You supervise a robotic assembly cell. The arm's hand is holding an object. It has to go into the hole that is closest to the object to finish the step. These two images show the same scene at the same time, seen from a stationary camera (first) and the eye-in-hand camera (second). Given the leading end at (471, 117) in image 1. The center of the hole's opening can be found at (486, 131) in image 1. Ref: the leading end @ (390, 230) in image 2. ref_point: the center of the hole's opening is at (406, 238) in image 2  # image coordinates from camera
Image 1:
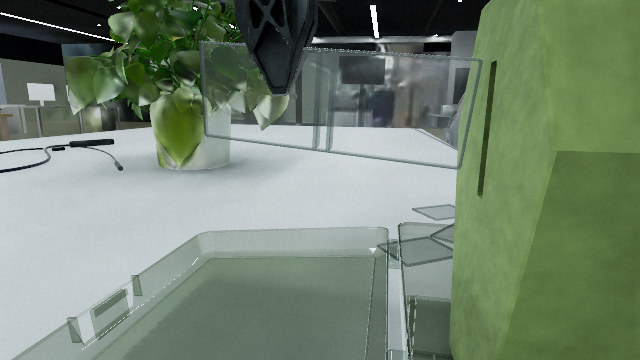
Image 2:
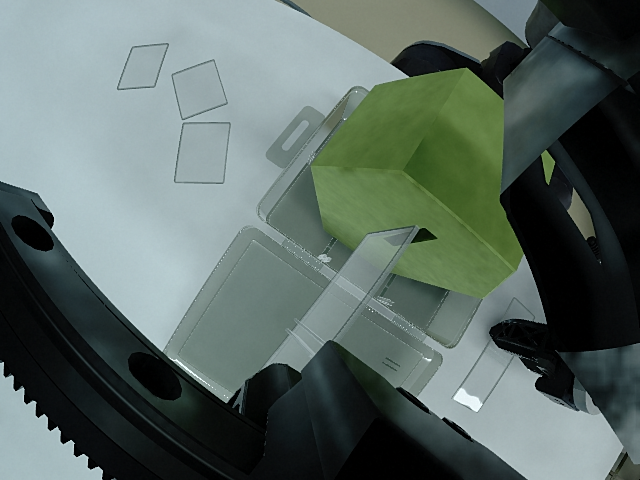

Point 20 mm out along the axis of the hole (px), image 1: (424, 130)
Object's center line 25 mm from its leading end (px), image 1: (400, 110)
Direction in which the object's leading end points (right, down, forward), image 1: [0.96, 0.15, -0.23]
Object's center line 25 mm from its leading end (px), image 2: (354, 279)
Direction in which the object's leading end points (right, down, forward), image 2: [0.61, -0.76, 0.23]
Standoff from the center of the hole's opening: 3.3 mm
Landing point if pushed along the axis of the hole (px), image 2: (394, 224)
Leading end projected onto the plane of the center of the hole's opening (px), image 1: (481, 117)

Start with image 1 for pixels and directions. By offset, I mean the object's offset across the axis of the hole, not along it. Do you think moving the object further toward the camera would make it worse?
No

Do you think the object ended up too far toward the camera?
No

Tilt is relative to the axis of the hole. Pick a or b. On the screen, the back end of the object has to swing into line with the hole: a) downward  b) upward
a

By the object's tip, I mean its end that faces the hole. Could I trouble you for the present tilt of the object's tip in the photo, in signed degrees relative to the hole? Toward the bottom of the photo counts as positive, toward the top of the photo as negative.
+5°

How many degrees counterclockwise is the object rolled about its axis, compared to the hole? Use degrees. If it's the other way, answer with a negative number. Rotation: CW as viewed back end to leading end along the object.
-8

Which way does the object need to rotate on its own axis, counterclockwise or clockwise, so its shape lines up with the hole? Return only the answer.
Counterclockwise

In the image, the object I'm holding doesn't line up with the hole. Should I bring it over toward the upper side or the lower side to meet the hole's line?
lower

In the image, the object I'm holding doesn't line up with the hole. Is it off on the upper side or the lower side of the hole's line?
upper

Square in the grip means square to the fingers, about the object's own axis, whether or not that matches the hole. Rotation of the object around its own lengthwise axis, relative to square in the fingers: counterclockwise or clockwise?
Clockwise

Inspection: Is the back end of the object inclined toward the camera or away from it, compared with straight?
The back end is inclined 4° away from the camera.

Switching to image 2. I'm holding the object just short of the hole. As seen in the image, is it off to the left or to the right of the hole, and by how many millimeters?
To the left, 7.6 mm

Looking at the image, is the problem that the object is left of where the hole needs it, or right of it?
It's left of it.
